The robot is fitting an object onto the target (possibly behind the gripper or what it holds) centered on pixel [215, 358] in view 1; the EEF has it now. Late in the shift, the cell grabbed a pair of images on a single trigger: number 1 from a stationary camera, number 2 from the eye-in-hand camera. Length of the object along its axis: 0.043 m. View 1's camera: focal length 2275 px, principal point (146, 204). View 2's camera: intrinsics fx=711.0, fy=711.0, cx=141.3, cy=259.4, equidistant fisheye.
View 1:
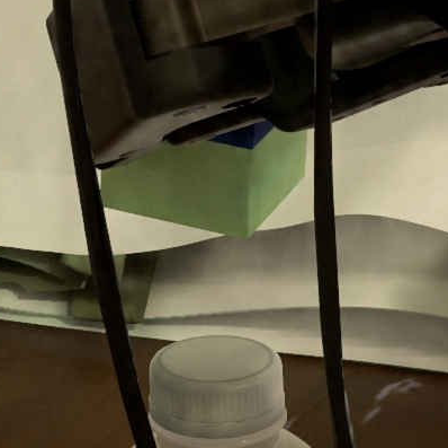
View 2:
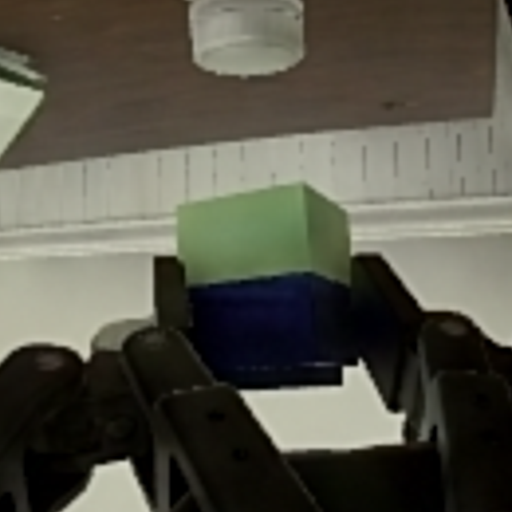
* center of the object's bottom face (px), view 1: (204, 192)
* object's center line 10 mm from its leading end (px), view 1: (205, 147)
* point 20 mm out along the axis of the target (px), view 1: (212, 268)
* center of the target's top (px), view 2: (249, 60)
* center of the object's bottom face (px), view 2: (265, 207)
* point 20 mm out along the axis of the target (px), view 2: (253, 137)
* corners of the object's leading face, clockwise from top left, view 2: (174, 204), (303, 180), (348, 211), (235, 229)
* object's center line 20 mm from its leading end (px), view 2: (270, 290)
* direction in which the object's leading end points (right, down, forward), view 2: [-0.03, -0.98, 0.19]
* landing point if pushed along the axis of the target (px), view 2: (257, 59)
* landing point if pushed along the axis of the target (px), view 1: (209, 361)
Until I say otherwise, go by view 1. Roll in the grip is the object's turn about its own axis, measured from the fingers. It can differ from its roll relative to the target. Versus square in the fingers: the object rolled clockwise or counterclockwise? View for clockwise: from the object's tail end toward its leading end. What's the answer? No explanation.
counterclockwise
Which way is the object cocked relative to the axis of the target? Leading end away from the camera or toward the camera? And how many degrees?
away, 6 deg
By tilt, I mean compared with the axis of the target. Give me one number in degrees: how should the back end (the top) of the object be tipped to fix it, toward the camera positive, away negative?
-6°
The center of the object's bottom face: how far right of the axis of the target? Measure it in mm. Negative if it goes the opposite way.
-1
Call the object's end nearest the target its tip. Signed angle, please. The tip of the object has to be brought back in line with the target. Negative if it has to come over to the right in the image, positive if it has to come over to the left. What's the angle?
-4°
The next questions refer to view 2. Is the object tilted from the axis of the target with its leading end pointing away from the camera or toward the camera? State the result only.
away
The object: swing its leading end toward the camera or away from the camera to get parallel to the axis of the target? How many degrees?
toward, 7 deg
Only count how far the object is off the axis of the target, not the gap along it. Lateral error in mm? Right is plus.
2 mm
